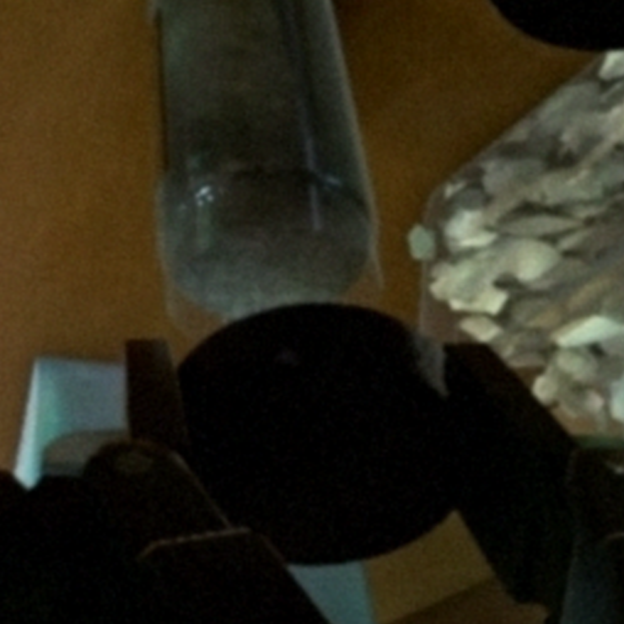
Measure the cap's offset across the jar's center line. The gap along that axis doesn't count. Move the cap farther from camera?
Yes
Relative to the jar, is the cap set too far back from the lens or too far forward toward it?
Too far forward toward the lens, 13.6 mm.
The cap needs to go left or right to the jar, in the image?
Left
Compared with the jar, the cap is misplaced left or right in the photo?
Right
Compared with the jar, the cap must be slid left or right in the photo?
Left
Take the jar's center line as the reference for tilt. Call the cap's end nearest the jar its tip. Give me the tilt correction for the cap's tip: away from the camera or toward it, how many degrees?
Toward the camera, 13°
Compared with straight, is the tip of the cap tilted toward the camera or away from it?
The tip is tilted 13° away from the camera.
